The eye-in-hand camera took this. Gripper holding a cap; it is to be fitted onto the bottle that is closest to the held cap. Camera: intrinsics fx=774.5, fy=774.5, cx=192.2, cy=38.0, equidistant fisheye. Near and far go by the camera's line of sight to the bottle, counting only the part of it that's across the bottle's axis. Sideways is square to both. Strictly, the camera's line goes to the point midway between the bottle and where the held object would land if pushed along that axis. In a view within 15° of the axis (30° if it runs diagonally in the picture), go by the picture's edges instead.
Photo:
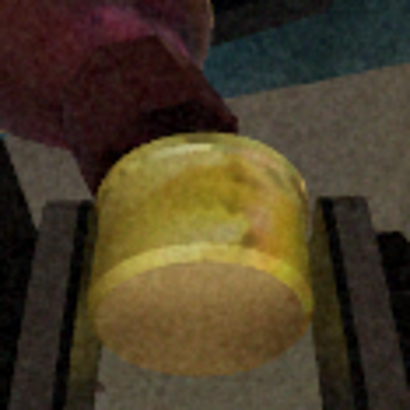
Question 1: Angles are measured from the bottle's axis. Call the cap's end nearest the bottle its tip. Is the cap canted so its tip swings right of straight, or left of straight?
Right
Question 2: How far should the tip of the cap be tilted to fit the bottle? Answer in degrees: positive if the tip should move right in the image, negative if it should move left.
-22°
